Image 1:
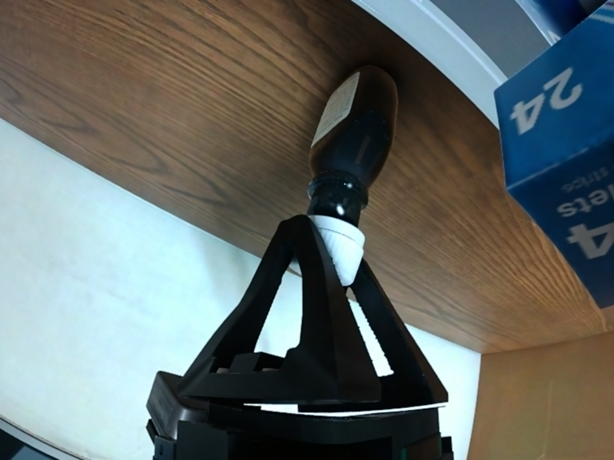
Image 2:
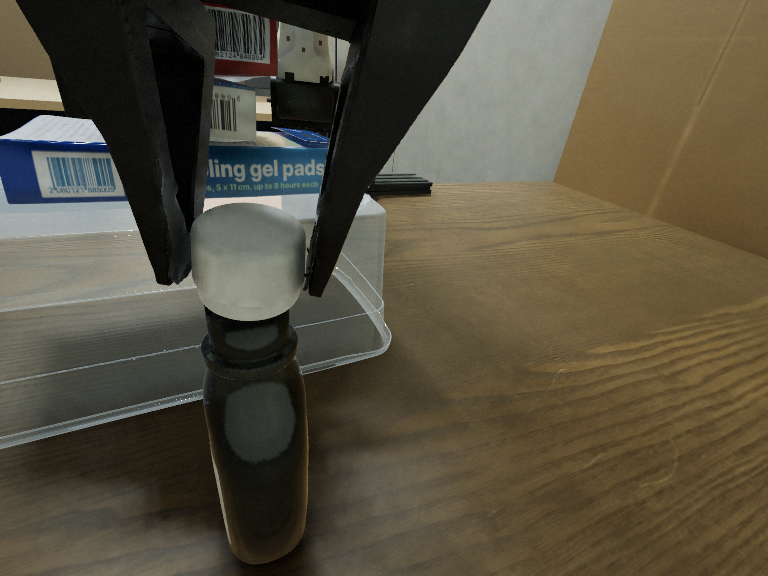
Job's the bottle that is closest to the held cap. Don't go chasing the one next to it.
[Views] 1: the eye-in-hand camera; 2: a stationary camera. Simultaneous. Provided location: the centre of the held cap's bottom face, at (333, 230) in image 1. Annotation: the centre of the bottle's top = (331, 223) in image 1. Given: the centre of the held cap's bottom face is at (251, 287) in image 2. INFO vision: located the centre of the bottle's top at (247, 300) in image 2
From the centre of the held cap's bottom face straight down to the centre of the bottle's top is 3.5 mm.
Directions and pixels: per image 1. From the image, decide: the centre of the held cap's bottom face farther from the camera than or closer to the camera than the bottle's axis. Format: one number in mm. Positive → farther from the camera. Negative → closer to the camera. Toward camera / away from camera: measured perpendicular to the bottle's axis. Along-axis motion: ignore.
-0.3

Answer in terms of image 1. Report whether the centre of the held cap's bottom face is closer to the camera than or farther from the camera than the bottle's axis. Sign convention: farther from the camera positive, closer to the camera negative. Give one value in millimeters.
-0.3

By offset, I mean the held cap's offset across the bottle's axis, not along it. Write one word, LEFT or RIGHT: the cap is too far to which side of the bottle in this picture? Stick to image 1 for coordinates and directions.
RIGHT

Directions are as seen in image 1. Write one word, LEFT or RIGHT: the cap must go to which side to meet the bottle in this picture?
LEFT

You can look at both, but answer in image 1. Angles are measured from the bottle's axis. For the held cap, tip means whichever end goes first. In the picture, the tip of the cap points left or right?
right

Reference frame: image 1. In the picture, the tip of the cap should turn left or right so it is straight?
left

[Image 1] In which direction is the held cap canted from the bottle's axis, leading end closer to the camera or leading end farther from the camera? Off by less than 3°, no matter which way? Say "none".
Closer

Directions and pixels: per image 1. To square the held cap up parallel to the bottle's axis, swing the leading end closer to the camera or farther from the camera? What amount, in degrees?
Farther, 10°
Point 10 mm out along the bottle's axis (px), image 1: (326, 242)
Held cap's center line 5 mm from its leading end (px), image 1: (330, 240)
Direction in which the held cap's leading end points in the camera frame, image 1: [0.31, -0.89, 0.33]
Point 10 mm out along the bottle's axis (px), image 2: (245, 270)
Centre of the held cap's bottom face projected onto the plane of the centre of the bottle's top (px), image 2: (251, 297)
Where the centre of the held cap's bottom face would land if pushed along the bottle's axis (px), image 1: (335, 223)

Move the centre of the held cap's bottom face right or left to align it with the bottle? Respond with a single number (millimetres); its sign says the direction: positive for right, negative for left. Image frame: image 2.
-1.1

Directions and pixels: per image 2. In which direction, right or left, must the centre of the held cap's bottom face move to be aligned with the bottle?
Left
